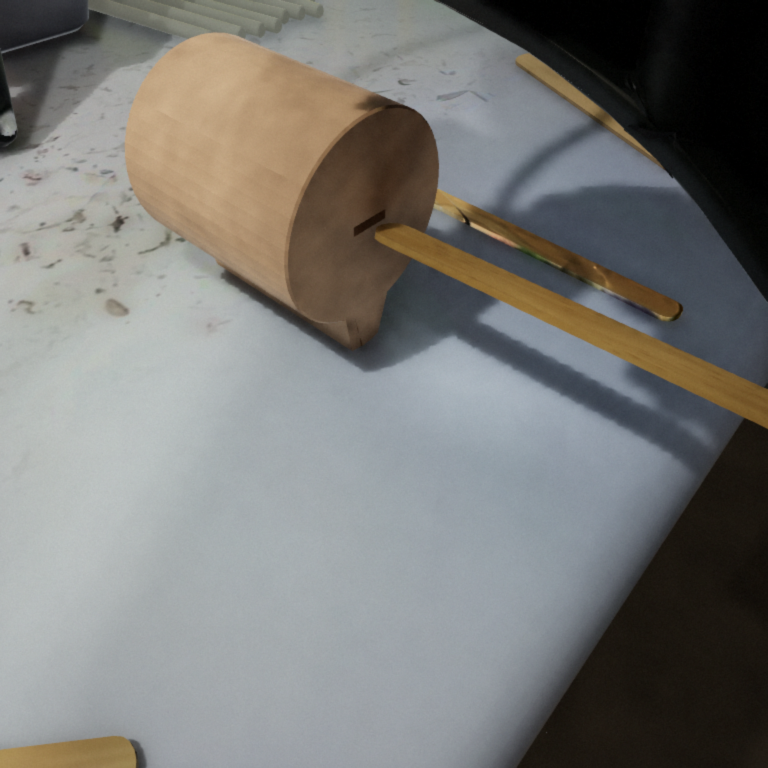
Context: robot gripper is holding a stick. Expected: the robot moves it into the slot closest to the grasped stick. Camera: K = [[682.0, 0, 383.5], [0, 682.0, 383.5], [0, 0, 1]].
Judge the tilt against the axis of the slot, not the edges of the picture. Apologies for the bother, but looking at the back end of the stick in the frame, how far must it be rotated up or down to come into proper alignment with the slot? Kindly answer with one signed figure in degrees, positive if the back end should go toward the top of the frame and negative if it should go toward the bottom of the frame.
-2°

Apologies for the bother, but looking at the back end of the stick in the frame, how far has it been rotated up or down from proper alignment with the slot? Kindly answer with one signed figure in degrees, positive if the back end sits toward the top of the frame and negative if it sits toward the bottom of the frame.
+2°

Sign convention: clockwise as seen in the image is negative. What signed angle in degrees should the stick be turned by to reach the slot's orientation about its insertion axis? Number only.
13

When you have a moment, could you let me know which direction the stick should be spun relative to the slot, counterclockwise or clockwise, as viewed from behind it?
Counterclockwise
